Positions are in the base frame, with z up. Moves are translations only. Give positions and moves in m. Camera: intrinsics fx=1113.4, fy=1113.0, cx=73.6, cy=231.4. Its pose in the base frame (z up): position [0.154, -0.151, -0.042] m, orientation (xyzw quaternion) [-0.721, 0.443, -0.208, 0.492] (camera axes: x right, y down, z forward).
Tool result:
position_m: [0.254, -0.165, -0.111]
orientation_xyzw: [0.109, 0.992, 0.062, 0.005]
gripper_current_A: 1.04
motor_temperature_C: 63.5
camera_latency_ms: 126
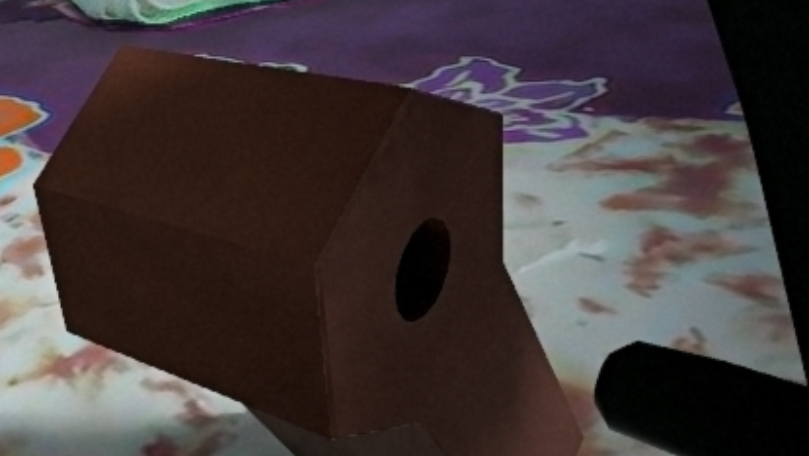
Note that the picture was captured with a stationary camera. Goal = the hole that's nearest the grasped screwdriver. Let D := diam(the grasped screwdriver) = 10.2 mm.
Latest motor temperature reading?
63.5 C
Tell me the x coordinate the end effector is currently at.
0.254
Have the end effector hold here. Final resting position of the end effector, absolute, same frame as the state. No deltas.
[0.254, -0.165, -0.111]
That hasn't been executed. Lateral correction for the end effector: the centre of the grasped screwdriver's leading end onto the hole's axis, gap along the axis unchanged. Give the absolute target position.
[0.262, -0.167, -0.109]
